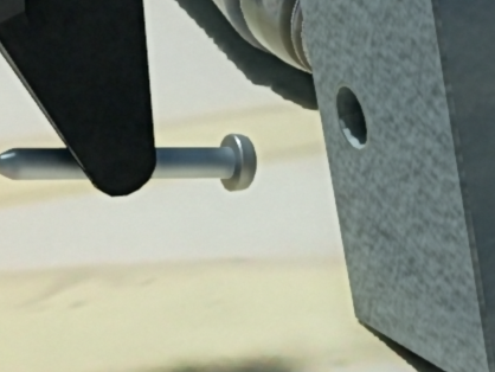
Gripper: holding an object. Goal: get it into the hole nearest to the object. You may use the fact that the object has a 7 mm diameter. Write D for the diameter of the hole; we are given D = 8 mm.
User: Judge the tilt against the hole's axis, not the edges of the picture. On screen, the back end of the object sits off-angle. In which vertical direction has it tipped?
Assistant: Up
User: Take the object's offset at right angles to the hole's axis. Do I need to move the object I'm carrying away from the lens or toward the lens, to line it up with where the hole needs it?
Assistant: I need to move it away from the lens.
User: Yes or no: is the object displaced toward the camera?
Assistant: Yes
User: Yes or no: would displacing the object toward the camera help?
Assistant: No
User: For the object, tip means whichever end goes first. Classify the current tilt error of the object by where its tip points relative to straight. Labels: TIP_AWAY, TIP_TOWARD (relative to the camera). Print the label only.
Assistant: TIP_AWAY
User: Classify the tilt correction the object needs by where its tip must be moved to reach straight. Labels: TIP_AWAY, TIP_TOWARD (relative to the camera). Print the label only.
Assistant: TIP_TOWARD
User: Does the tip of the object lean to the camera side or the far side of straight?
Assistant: It leans to the far side, by 6°.
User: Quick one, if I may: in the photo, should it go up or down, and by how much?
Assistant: Up, 1.7 mm
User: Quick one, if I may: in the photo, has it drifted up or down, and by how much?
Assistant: Down, 1.7 mm
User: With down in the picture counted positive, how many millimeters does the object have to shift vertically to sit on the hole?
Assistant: -1.7 mm
